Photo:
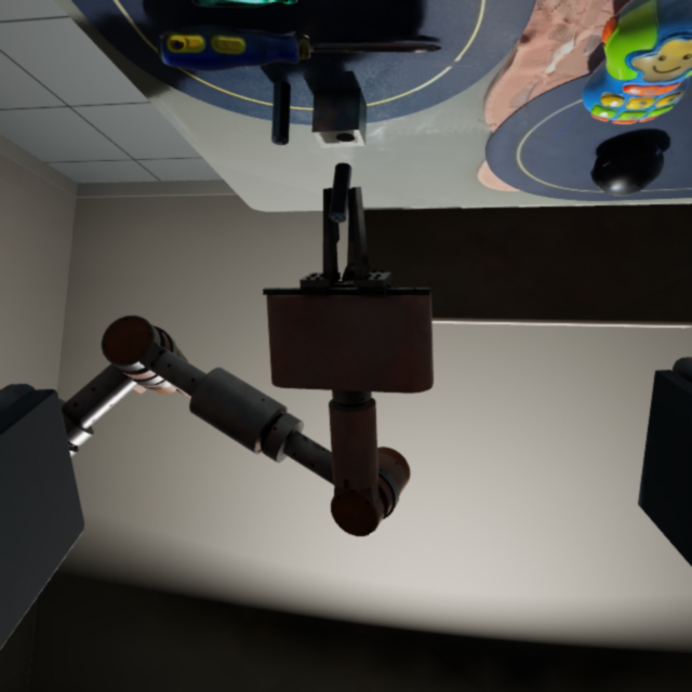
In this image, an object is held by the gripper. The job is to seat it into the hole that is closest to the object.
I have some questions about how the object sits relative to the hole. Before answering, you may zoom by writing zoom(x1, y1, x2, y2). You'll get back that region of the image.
zoom(290, 100, 440, 250)
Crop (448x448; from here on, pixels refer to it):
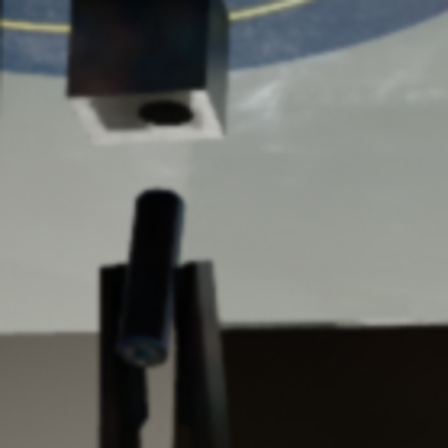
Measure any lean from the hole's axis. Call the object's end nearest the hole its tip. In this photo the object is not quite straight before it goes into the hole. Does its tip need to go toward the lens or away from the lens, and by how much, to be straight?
Toward the lens, 13°
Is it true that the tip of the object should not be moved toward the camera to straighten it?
No
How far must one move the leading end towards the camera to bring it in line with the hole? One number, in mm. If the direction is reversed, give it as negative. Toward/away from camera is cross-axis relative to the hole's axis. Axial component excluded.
-2.5
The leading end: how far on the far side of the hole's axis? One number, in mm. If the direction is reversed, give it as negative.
-2.5
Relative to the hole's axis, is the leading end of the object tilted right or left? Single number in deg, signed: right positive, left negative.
+4
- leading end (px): (160, 202)
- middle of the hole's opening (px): (165, 114)
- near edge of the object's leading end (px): (161, 186)
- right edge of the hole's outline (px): (193, 115)
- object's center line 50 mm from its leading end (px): (142, 358)
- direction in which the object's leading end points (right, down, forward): [0.10, -0.94, 0.33]
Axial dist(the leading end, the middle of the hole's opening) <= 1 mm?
no
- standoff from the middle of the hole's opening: 27.2 mm
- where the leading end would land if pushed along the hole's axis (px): (165, 109)
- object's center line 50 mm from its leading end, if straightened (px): (152, 376)
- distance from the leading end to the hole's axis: 2.5 mm
